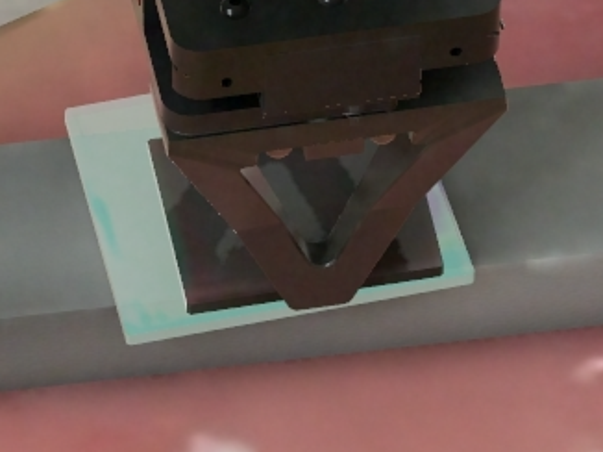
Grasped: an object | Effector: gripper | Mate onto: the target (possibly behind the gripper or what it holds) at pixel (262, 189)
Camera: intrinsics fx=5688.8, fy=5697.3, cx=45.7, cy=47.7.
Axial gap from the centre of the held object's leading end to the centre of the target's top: 2.4 mm
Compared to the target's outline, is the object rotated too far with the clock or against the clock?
with
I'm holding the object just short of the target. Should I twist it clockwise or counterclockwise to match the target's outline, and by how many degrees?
Counterclockwise, 2 degrees.
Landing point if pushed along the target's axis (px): (297, 220)
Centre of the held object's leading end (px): (297, 212)
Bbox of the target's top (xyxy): [55, 49, 477, 336]
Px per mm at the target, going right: 4.7
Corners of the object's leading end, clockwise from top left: (144, 149), (401, 112), (452, 276), (188, 315)
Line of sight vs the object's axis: 44°
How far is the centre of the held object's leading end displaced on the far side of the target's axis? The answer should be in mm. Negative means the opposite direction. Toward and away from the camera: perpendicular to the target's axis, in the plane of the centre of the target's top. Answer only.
-8.9
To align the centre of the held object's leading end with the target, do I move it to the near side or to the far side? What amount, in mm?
8.9 mm to the far side
